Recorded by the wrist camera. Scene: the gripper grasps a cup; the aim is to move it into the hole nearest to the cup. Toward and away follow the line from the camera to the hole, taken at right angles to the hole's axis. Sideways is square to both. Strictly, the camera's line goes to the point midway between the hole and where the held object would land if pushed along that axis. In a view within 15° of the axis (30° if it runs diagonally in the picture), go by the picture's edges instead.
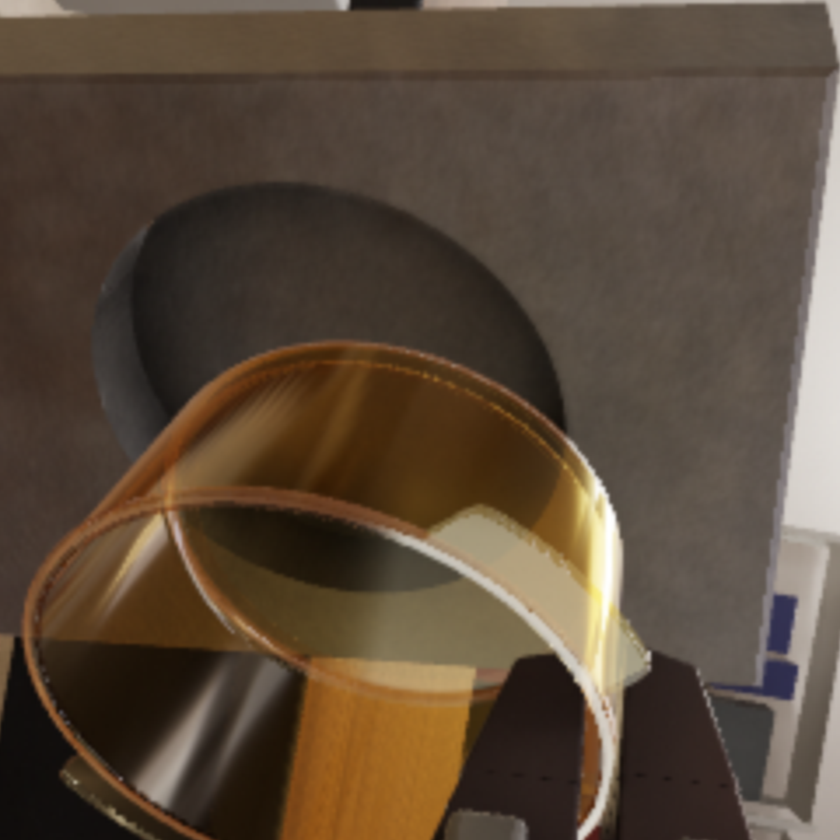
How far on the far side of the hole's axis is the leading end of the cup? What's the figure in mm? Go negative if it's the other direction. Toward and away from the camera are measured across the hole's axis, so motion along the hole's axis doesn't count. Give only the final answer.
0.4
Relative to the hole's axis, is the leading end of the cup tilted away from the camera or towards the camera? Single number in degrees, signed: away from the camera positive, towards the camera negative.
-1
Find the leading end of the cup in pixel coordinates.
x=391, y=542
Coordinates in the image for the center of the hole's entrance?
x=327, y=416
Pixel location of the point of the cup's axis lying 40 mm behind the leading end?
x=317, y=728
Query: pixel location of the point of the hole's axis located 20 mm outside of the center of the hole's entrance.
x=294, y=483
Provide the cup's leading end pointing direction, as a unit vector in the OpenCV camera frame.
[0.17, -0.66, 0.73]
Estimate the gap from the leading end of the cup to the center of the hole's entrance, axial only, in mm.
23.6 mm
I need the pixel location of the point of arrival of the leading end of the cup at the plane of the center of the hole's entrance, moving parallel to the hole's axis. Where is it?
x=421, y=459
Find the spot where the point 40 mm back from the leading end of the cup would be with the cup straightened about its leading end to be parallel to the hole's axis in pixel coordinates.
x=324, y=726
